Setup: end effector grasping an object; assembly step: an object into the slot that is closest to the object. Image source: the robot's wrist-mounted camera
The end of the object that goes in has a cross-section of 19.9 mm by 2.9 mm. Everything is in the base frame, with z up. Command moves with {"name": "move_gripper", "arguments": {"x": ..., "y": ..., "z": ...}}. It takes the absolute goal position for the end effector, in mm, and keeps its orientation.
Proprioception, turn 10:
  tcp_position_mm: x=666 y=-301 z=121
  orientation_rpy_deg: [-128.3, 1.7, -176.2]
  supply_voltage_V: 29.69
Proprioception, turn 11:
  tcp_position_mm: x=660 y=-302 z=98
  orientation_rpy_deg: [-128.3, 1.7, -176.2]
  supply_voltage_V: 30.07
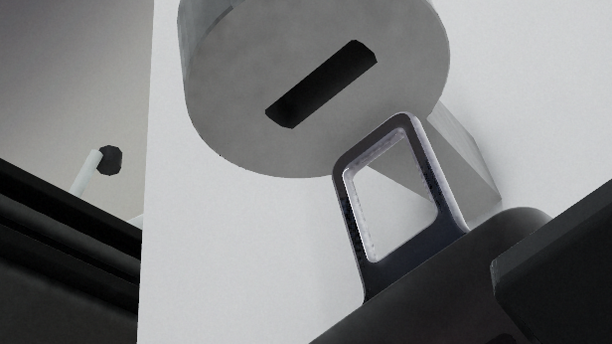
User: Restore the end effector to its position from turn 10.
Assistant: {"name": "move_gripper", "arguments": {"x": 666, "y": -301, "z": 121}}
